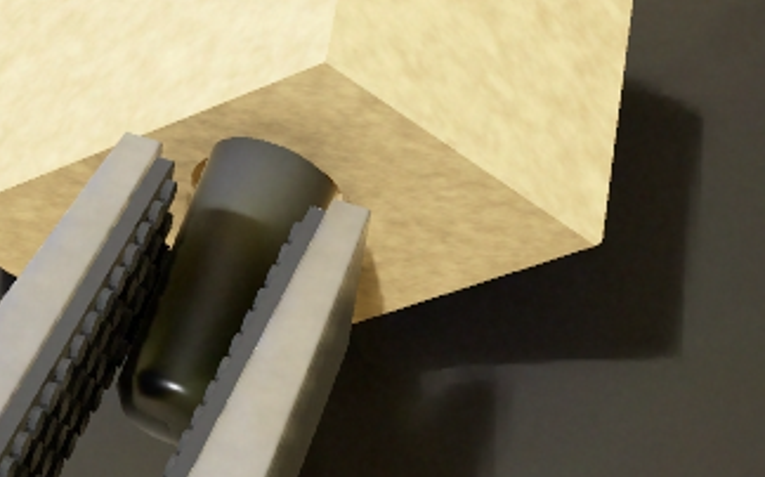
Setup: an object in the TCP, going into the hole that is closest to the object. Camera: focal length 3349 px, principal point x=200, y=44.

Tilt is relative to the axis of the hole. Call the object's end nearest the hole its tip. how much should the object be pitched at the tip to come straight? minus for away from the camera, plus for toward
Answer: -3°

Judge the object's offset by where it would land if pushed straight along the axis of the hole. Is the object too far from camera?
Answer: No

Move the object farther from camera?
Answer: Yes

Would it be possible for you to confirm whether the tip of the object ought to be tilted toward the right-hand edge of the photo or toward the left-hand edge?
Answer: It ought to be tilted toward the left-hand edge.
